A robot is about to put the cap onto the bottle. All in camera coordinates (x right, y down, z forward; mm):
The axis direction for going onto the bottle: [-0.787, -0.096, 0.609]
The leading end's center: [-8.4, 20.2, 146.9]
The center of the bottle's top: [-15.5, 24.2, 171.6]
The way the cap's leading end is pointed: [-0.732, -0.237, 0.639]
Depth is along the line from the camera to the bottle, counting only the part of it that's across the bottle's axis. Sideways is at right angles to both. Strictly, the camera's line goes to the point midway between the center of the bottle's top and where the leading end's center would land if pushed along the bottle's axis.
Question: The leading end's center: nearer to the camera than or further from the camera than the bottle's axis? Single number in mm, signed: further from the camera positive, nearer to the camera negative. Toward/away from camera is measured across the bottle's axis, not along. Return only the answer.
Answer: -16.2
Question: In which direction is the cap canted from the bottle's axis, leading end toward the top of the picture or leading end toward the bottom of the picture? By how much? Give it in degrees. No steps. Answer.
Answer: Up, 8.8°
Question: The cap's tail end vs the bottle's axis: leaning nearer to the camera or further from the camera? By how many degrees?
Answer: Nearer, 1.1°
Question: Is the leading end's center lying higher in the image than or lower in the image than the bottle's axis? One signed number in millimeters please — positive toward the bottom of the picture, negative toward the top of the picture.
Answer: -1.8
